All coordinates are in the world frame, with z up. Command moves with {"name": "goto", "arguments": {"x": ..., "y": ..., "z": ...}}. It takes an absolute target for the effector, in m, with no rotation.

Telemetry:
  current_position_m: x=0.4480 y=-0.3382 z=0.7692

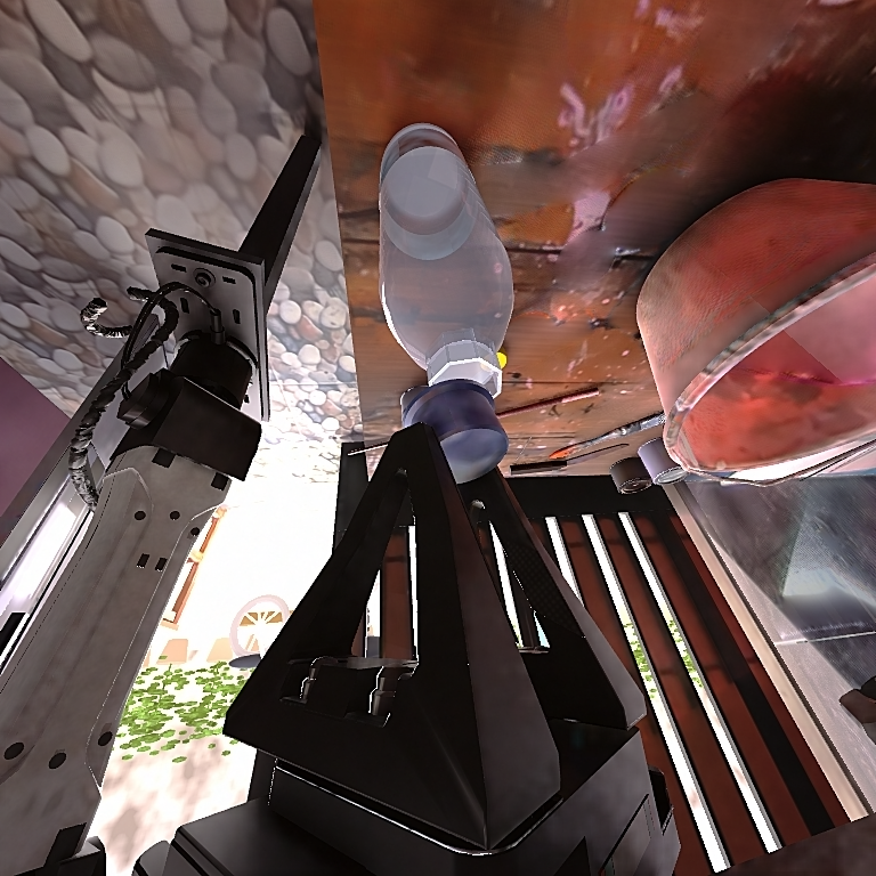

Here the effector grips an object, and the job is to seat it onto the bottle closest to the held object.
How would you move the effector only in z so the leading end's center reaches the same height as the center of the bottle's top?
{"name": "goto", "arguments": {"x": 0.4480, "y": -0.3382, "z": 0.7621}}
